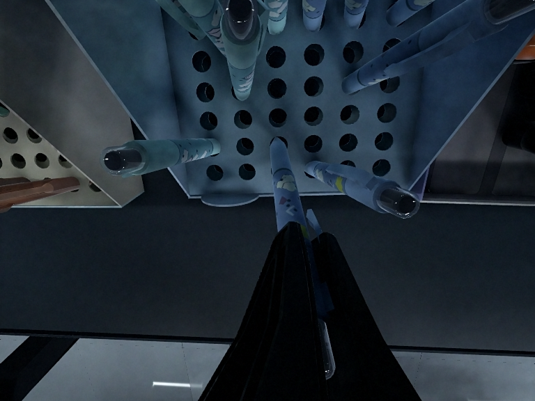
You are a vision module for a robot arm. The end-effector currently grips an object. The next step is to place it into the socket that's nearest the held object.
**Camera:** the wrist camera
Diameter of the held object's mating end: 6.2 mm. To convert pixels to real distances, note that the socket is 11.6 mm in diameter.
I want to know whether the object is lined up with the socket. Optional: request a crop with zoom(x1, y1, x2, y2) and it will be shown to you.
zoom(240, 100, 340, 200)
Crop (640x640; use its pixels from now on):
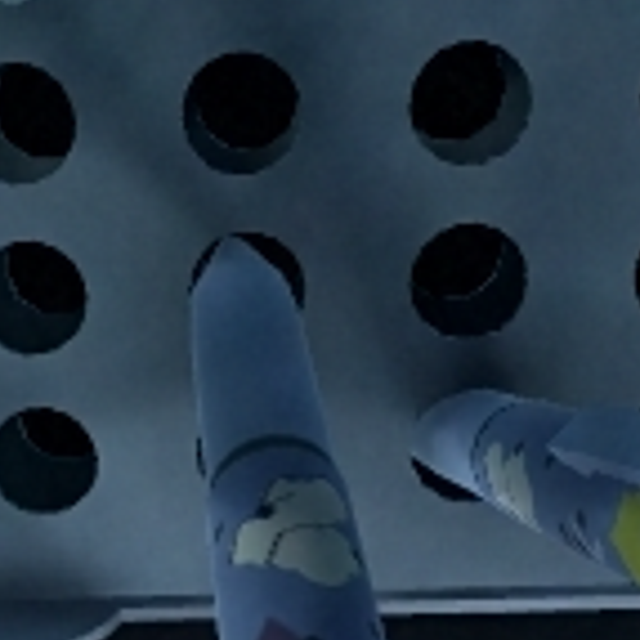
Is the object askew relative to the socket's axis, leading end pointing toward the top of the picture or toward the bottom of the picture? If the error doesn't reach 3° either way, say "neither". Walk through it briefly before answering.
Leading end at (230, 246)
50 mm back along its center line: (276, 494)
If it were straight, that would be at (196, 352)
The difference has a component of 146.2 px toward the bottom of the picture
At about 12.99 px/mm, that's 146.2 / 12.99 = 11.3 mm
Its rear end leans asin(11.3 / 50) = 13° that way, so its leading end points toward the top of the picture
=> up
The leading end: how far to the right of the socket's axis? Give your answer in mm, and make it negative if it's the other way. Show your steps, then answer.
Leading end at (230, 246), socket at (247, 290)
Gap along the axis ≈ 0.8 mm
Pushed straight in, it lands at (231, 244)
Its miss has a component of 16.4 px to the left
Scale that way ≈ 9.96 px/mm
Offset = 16.4 / 9.96 = 1.6 mm
=> -1.6
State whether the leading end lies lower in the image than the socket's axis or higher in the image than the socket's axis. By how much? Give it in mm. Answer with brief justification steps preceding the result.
Leading end at (230, 246), socket at (247, 290)
Gap along the axis ≈ 0.8 mm
Pushed straight in, it lands at (231, 244)
Its miss has a component of 45.6 px toward the top of the picture
Scale that way ≈ 10.05 px/mm
Offset = 45.6 / 10.05 = 4.5 mm
=> higher, 4.5 mm
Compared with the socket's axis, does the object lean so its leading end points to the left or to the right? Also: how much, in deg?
left, 7°
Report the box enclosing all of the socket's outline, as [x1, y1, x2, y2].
[189, 231, 305, 348]
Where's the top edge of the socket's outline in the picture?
(248, 231)
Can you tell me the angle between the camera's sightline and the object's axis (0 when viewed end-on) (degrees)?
22°
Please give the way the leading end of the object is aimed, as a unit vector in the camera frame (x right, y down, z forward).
[-0.04, -0.56, 0.83]
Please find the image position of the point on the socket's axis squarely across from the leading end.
(246, 292)
